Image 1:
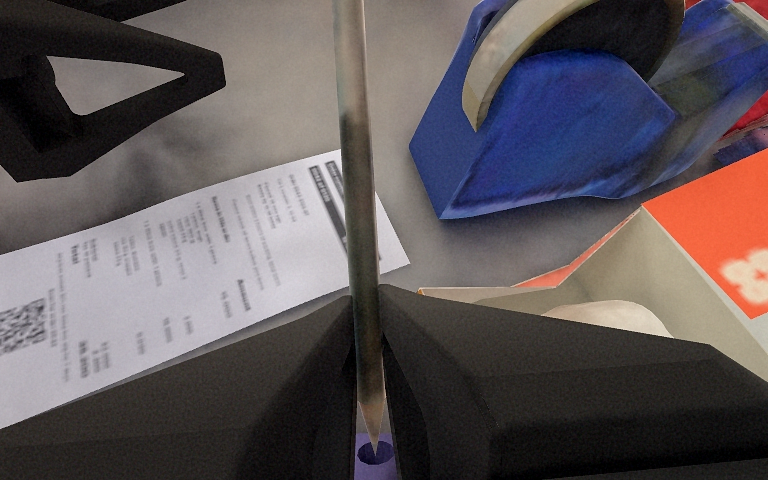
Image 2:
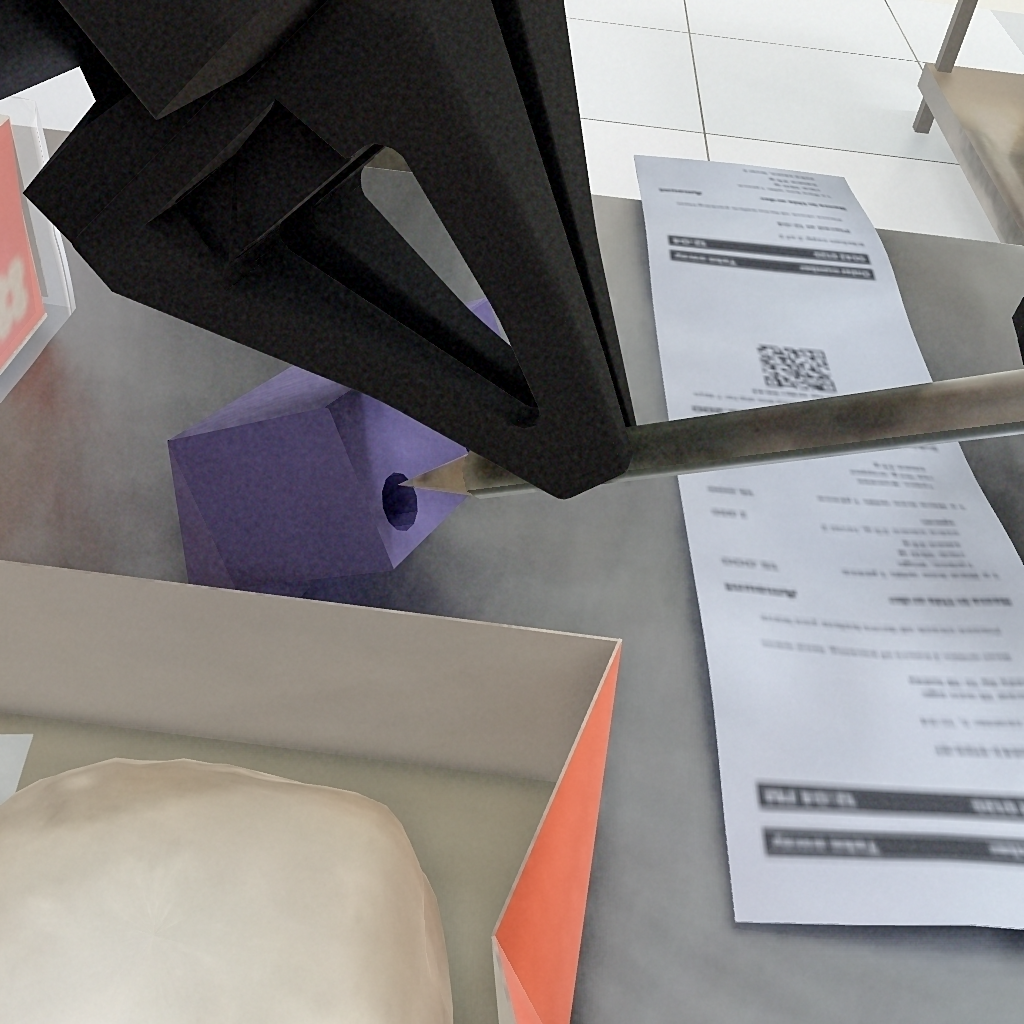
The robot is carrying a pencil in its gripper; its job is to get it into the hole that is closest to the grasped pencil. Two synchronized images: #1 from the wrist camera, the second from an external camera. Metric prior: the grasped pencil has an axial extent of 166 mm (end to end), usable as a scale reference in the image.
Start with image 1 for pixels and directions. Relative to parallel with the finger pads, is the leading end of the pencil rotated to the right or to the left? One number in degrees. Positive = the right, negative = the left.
0

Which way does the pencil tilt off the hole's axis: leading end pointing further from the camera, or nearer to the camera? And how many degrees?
Nearer, 1°

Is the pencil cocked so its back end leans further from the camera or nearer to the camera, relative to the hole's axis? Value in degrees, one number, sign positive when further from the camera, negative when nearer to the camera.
1

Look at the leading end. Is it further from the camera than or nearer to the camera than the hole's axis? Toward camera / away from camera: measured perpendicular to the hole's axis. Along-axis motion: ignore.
Nearer

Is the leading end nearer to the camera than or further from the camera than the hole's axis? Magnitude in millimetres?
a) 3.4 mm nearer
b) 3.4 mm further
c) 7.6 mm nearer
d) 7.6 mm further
a

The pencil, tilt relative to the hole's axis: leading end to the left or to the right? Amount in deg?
0°
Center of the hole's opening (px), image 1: (375, 452)
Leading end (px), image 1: (375, 456)
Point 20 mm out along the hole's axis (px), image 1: (371, 382)
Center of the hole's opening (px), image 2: (400, 501)
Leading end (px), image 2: (397, 484)
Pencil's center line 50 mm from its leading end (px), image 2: (661, 449)
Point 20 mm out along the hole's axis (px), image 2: (495, 487)
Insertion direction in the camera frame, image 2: [-0.86, 0.12, 0.50]
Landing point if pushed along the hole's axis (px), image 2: (392, 485)
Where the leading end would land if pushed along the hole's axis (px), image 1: (375, 460)

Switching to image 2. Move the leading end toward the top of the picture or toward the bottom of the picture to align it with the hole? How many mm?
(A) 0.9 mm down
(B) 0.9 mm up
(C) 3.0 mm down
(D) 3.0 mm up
C

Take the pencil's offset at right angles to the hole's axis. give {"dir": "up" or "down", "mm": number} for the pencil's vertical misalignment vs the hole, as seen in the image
{"dir": "up", "mm": 3.0}
